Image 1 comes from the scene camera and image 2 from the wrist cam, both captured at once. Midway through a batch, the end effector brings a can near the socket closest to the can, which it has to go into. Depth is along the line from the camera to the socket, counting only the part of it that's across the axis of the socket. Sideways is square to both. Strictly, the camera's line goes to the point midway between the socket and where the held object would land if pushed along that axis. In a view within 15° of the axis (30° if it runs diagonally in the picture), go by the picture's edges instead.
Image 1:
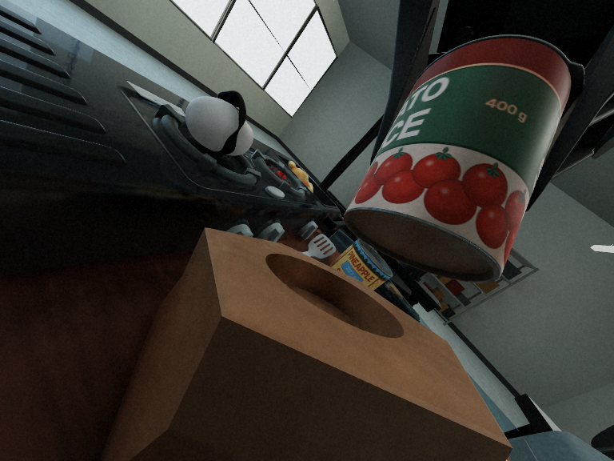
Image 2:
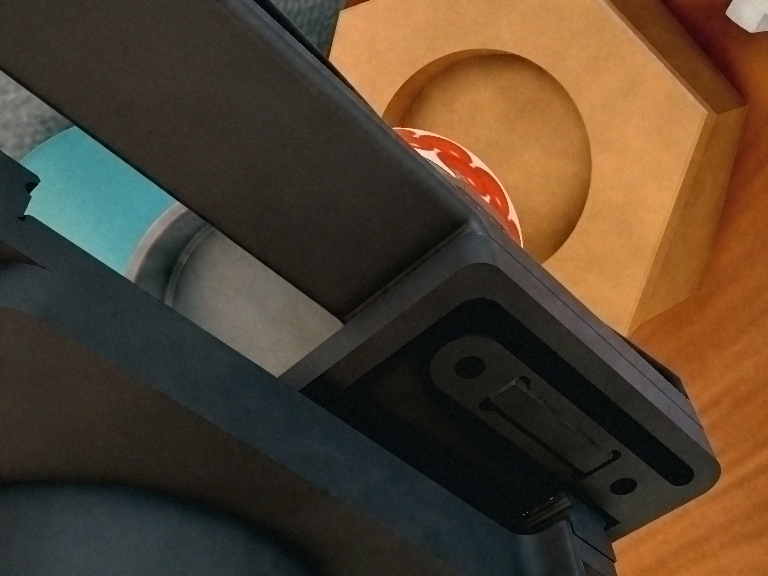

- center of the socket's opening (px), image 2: (474, 168)
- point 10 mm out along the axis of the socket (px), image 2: (462, 169)
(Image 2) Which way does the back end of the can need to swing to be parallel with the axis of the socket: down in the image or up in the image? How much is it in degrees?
up, 8.4°
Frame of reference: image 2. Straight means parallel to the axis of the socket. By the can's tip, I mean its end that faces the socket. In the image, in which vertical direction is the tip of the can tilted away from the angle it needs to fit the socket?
Up
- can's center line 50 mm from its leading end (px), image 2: (338, 305)
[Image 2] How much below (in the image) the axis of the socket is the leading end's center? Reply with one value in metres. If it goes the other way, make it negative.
0.019
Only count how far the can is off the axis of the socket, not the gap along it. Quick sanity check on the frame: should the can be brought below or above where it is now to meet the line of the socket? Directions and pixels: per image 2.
Above
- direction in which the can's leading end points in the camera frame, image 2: [0.29, -0.27, 0.92]
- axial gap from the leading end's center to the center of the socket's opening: 0.032 m
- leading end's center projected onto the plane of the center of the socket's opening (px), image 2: (446, 238)
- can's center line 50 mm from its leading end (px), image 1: (448, 159)
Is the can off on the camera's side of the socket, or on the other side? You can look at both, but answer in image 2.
the other side
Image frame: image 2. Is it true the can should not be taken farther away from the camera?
Yes
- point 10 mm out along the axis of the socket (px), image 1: (341, 267)
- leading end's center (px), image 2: (401, 250)
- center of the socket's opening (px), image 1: (331, 286)
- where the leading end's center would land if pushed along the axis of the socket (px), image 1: (375, 308)
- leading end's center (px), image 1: (406, 247)
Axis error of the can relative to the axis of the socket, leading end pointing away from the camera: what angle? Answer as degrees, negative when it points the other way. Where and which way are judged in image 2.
7.8
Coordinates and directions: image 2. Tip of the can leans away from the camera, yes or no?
Yes
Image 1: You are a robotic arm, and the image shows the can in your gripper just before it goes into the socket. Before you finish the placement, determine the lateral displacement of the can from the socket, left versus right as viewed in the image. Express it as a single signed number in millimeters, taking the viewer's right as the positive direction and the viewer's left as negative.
+21 mm
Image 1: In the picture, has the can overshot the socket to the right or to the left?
It has overshot to the right.
